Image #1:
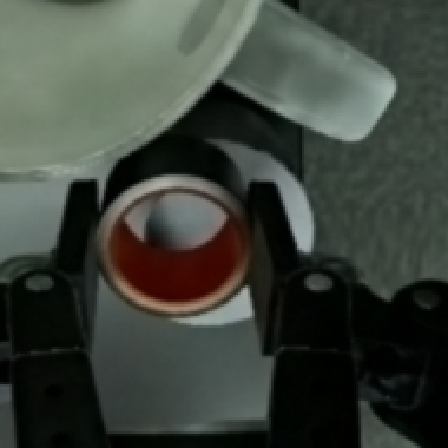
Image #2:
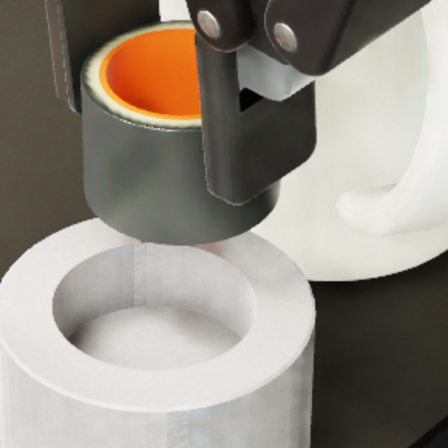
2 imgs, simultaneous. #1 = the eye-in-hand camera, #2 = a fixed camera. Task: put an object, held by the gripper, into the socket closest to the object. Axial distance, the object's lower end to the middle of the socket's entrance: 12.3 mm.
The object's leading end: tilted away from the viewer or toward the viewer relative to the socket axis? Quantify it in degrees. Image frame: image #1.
0°
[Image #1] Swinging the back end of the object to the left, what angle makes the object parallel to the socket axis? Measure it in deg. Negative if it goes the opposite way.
0
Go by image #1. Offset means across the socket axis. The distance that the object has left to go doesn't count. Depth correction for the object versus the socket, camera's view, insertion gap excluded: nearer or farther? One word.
farther
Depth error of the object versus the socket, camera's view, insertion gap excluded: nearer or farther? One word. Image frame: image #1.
nearer
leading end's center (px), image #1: x=175, y=202
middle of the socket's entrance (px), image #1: x=211, y=239
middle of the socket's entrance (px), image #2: x=154, y=304
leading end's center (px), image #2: x=182, y=187
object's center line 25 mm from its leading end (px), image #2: x=181, y=73
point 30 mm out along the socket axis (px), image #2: x=154, y=169
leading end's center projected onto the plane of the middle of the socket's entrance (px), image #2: x=182, y=241
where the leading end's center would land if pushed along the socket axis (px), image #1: x=174, y=183
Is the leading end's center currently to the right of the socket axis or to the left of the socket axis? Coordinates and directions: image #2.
right
